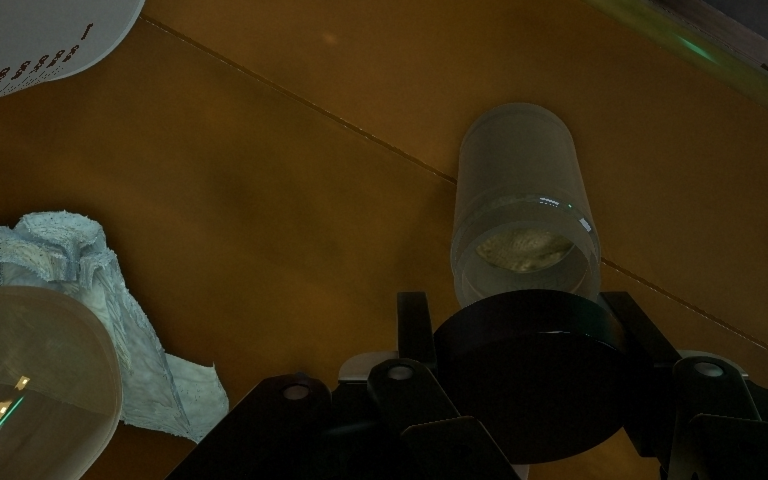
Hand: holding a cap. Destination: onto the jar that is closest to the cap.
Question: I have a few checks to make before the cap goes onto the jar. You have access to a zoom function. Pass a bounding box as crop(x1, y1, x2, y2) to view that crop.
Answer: crop(320, 80, 680, 440)
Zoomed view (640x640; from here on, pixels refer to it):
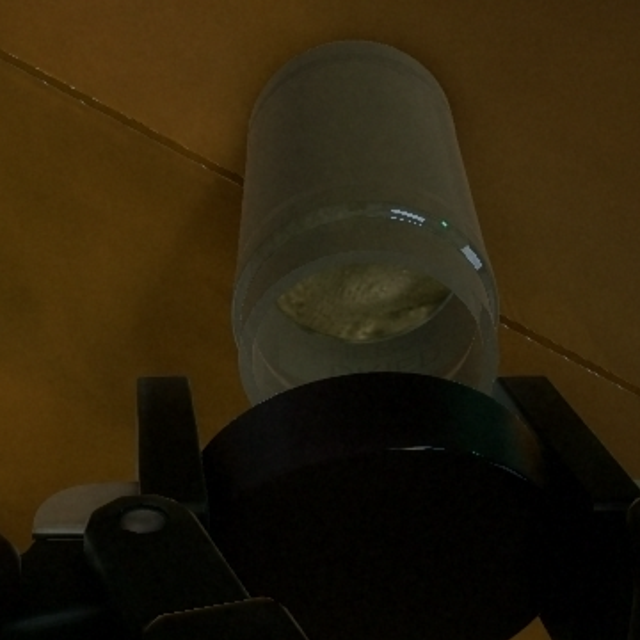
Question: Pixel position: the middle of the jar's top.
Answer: [366, 362]
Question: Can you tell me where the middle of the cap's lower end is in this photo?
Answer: [360, 499]
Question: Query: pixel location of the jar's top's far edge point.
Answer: [373, 463]
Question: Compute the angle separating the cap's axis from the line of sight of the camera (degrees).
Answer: 50
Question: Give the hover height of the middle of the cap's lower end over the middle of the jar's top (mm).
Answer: 36.7
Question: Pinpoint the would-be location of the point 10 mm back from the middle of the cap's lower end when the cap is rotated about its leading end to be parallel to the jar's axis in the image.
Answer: [364, 555]
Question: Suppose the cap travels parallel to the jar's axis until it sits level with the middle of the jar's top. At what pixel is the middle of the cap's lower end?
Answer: [350, 339]
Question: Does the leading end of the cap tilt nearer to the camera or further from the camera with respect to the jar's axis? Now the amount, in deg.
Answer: 10 degrees nearer
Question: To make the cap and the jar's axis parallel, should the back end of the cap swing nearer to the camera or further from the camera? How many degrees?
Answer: 10 degrees nearer
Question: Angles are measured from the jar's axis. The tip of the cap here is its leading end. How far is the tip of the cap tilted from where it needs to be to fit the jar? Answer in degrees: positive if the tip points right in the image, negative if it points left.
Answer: -6°
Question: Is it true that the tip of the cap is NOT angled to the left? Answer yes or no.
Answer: no
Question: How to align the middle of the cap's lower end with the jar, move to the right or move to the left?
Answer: Right
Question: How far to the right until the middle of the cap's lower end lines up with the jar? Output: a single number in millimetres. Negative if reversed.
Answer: 2.1
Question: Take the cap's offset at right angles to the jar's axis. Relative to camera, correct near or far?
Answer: Far
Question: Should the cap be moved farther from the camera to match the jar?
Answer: Yes
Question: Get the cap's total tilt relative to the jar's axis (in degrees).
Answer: 11
